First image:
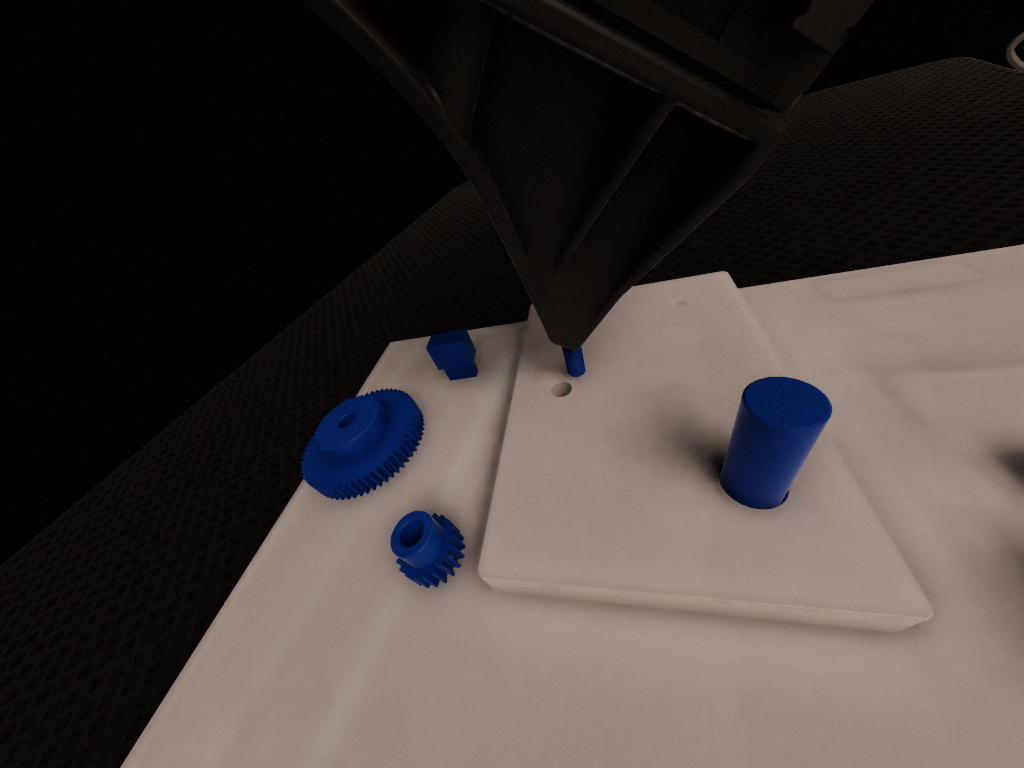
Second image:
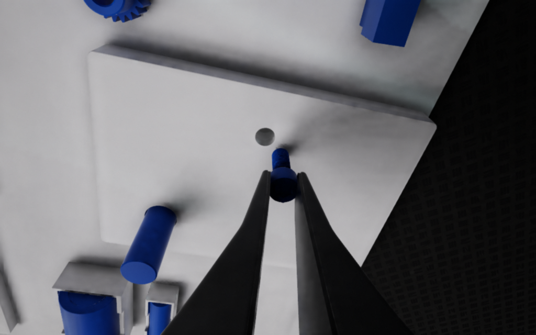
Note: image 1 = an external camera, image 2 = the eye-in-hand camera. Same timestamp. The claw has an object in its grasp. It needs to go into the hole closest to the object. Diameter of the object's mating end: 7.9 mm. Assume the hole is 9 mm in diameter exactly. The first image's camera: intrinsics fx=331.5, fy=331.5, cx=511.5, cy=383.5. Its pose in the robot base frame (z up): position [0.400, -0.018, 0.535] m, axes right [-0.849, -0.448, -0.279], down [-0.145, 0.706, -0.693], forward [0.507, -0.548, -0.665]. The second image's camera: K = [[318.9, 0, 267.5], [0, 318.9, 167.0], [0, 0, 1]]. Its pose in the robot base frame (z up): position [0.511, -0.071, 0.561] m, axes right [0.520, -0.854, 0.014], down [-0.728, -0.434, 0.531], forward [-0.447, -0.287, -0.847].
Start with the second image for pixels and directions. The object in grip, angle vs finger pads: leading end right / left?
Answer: Left

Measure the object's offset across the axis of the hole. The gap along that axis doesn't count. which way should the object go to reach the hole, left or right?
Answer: left

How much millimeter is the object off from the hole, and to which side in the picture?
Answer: 6.4 mm to the right

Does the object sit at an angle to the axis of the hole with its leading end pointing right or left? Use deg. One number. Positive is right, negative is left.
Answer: 0

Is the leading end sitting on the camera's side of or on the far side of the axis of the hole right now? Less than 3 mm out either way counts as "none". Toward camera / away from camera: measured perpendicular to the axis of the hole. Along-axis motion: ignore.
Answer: Far side

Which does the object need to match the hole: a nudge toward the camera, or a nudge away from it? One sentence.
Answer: It needs a nudge toward the camera.
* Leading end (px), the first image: [576, 371]
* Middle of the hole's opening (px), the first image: [561, 389]
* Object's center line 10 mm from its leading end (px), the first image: [573, 354]
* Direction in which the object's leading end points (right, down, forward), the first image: [0.27, 0.69, 0.67]
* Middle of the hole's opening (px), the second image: [265, 137]
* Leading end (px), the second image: [280, 154]
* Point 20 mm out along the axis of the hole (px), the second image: [265, 159]
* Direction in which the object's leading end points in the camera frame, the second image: [-0.02, -0.54, 0.84]
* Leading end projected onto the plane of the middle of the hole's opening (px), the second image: [280, 153]
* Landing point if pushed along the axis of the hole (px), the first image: [577, 374]

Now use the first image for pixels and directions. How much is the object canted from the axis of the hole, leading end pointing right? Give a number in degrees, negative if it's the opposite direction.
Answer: 0
